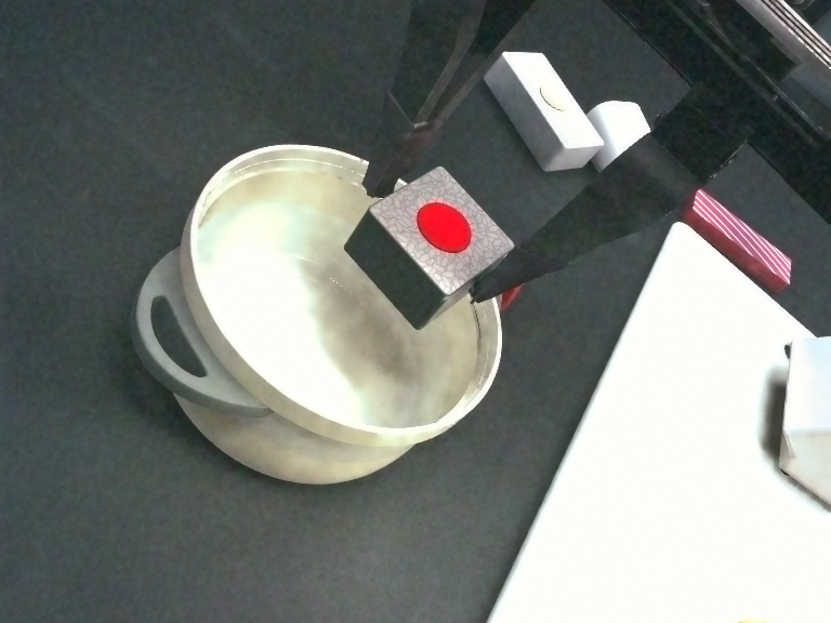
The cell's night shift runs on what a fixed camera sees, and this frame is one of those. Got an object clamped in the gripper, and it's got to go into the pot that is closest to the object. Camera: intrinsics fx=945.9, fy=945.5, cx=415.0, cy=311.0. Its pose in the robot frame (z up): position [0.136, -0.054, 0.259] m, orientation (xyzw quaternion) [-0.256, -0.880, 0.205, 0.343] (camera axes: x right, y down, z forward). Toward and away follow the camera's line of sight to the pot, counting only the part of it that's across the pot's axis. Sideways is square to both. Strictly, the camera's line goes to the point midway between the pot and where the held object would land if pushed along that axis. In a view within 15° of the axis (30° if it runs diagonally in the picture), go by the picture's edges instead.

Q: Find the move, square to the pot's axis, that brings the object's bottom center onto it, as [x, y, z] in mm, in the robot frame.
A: [8.1, -9.5, 0.0]
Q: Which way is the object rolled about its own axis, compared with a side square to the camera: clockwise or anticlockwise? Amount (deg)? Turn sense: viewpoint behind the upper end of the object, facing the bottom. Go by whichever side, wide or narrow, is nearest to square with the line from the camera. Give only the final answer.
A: clockwise, 13°
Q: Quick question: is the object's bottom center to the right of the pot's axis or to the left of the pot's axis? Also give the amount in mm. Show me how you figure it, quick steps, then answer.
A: Bottom at (414, 265), pot at (358, 277)
Gap along the axis ≈ 16.1 mm
Pushed straight in, it lands at (390, 292)
Its miss has a component of 34.6 px to the right
Scale that way ≈ 2.98 px/mm
Offset = 34.6 / 2.98 = 11.6 mm
So: right, 11.6 mm
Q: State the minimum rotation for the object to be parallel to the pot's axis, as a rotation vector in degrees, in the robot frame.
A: [0, -7, 0]
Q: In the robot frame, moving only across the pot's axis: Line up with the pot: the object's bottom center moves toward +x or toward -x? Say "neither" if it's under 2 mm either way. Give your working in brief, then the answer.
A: Move to the right ≈ -11.6 mm, along [-0.32, 0.95, 0.00]
Move away from the viewer ≈ -4.6 mm, along [-0.95, -0.32, 0.00]
x: -11.6 × -0.32 + -4.6 × -0.95 = 8.1 mm
So: +x
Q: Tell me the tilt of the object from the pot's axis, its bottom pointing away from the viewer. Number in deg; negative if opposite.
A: 6
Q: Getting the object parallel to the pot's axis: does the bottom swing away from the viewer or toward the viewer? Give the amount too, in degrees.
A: toward, 6°
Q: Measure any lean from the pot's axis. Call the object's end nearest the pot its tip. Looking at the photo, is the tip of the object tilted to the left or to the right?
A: To the right.
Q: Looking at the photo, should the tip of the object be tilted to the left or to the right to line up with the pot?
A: To the left.
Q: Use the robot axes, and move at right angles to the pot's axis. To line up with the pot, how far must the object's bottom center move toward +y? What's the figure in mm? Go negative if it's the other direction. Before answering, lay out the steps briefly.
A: Move to the right ≈ -11.6 mm, along [-0.32, 0.95, 0.00]
Move away from the viewer ≈ -4.6 mm, along [-0.95, -0.32, 0.00]
y: -11.6 × 0.95 + -4.6 × -0.32 = -9.5 mm
So: -9.5
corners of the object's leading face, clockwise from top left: (339, 248), (412, 203), (484, 282), (416, 333)
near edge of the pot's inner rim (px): (270, 377)
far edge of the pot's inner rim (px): (425, 201)
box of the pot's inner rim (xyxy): [197, 149, 496, 427]
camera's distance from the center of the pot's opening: 31.7 cm
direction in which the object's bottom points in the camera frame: [-0.42, 0.50, 0.76]
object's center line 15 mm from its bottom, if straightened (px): (438, 238)
